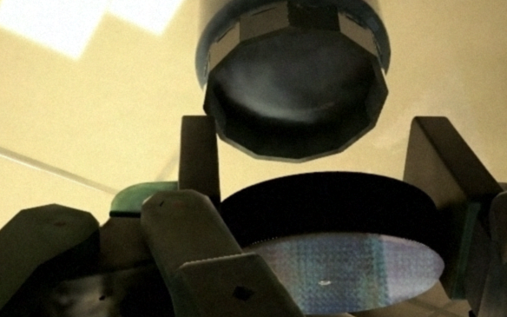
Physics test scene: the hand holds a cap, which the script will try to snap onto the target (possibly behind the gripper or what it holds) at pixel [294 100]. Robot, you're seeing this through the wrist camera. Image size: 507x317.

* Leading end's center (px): (320, 222)
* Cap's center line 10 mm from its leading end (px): (323, 269)
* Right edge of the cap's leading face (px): (436, 214)
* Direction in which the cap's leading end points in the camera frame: [0.02, -0.88, 0.47]
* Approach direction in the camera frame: [0.05, -0.72, 0.69]
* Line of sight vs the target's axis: 42°
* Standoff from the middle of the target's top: 23.7 mm
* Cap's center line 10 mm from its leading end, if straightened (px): (324, 263)
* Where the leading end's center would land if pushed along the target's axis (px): (311, 137)
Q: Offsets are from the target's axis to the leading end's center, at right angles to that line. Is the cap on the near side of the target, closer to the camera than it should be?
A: No
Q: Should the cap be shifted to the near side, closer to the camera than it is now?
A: Yes
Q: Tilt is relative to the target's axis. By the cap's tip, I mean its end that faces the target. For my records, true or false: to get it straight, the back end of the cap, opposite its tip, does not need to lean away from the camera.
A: True
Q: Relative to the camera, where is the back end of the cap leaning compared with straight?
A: Away from the camera
